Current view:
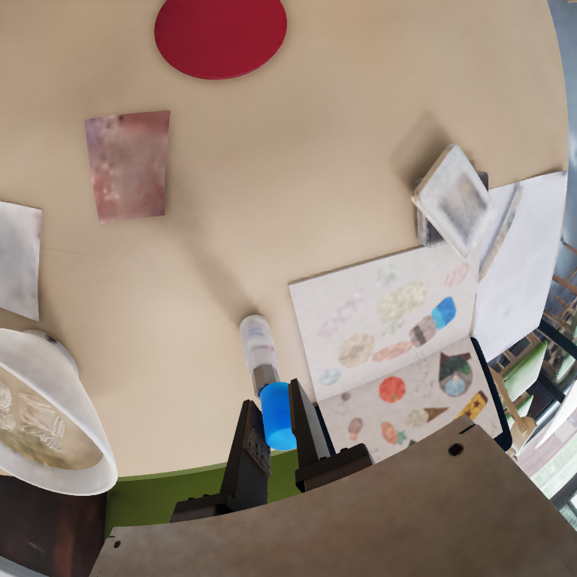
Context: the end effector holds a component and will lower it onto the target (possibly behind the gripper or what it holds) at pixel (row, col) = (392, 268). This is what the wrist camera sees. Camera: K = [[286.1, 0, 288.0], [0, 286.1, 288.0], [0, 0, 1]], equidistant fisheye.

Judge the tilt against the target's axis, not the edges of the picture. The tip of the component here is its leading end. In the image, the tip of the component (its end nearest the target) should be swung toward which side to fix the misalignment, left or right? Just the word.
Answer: left
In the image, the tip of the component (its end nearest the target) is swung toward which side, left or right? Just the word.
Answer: right
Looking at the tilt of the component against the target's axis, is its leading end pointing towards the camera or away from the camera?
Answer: Away
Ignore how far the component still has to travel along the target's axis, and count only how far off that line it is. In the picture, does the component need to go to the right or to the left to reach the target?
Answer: It needs to go to the left.
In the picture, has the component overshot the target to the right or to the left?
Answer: It has overshot to the right.
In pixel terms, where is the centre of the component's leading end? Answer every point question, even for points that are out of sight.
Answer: (278, 394)
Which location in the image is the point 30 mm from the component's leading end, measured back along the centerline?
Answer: (285, 430)
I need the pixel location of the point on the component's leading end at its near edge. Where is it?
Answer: (275, 382)
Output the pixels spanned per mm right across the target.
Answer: 1.5
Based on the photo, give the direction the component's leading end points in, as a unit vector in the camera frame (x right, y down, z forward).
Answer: [-0.16, -0.41, 0.90]
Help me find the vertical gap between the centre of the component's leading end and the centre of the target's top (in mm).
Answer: 5 mm
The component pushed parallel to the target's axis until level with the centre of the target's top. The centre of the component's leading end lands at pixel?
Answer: (276, 389)
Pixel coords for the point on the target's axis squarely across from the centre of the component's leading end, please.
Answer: (270, 398)
